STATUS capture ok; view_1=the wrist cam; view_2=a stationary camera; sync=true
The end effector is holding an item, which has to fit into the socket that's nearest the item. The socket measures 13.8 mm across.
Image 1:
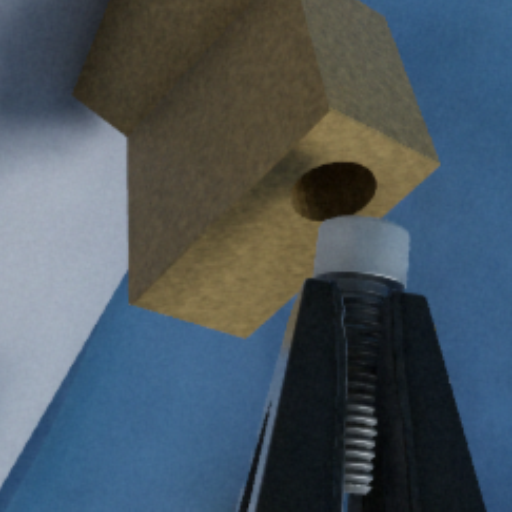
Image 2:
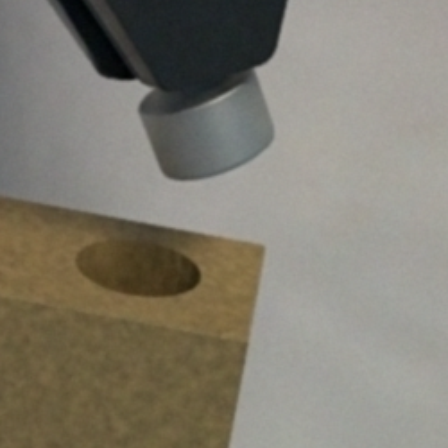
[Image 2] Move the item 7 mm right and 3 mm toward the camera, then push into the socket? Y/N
No. That move goes the wrong way. Tilt the item's tail end 28 deg right, pivoting on its leading end. Move the item 7 mm left and 3 mm toward the camera. Then slide it straight in.
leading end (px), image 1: [364, 228]
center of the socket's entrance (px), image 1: [333, 192]
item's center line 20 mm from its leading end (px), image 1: [350, 378]
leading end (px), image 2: [219, 155]
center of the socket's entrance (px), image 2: [138, 267]
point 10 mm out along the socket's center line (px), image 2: [151, 183]
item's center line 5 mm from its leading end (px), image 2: [204, 112]
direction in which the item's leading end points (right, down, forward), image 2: [0.33, 0.82, 0.46]
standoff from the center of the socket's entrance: 13 mm
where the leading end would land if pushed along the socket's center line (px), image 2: [200, 266]
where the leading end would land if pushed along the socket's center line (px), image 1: [346, 160]
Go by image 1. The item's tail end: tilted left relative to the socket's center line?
yes
